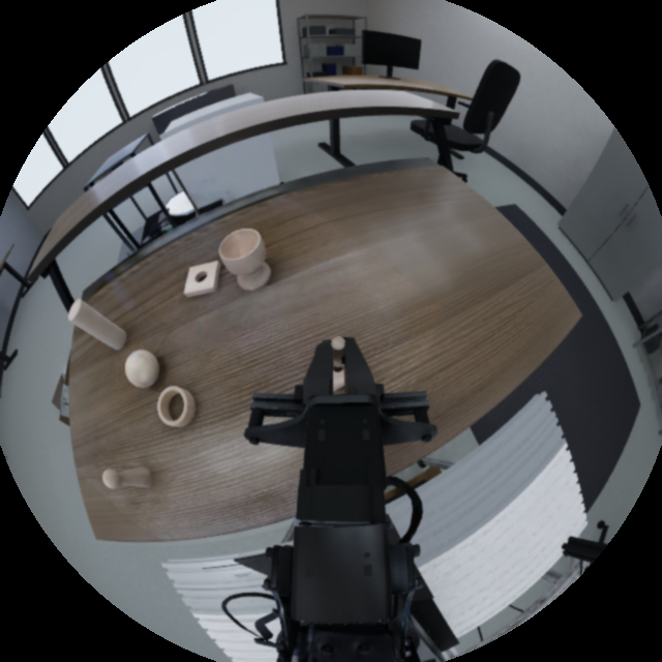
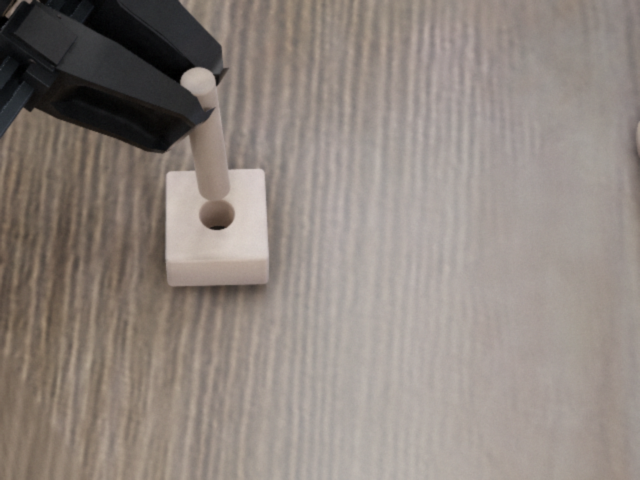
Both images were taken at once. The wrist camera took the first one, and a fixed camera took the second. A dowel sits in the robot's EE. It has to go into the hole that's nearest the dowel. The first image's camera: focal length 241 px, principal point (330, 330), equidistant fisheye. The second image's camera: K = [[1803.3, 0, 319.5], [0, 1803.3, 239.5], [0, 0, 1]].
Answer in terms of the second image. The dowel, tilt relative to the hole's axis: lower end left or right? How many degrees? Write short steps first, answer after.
Lower end at (214, 187)
30 mm back along its center line: (206, 124)
If it were straight, that would be at (211, 127)
The difference has a component of 5.6 px left
At about 3.83 px/mm, that's 5.6 / 3.83 = 1.5 mm
Its top leans asin(1.5 / 30) = 3° that way, so its lower end points right
Final answer: Right, 3°
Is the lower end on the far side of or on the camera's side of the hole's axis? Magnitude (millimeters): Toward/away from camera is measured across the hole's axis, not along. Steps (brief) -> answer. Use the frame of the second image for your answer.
The second image: lower end at (214, 187), hole at (216, 213)
The first image: lower end at (338, 361), hole at (338, 366)
Let g be the gap along the axis, d the offset away from the second image's camera, and s the offset to the right in the second image
s ≈ -0.4 mm
In the second image it looks 7.3 mm out along the axis: 0.51 g + 0.86 d = 7.3
In the first image it looks 3.9 mm out along the axis: 0.28 g - 0.48 d + 0.83 s = 3.9
Solving: g = 14.7 mm, d = -0.2 mm
Final answer: Camera's side, 0.2 mm
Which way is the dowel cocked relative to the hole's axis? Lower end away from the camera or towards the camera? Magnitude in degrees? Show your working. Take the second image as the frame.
If it were straight, the dowel would be seen about 32° from end-on
It's seen about 33° from end-on
Its top leans 33 - 32 = 1° away from the camera, so its lower end points towards the camera
Final answer: Towards, 1°
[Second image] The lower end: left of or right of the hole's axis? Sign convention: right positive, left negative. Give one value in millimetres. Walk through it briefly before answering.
Lower end at (214, 187), hole at (216, 213)
Gap along the axis ≈ 14.6 mm
Pushed straight in, it lands at (215, 214)
Its miss has a component of 1.5 px left
Scale that way ≈ 3.54 px/mm
Offset = 1.5 / 3.54 = 0.4 mm
Final answer: -0.4
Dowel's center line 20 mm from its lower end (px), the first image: (338, 355)
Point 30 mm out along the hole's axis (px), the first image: (337, 355)
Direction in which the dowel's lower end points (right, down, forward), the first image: [0.04, 0.36, 0.93]
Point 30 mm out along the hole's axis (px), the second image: (214, 156)
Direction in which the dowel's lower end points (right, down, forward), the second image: [0.02, 0.52, 0.85]
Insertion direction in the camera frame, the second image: [-0.03, 0.50, 0.87]
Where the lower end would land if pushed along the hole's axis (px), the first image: (338, 366)
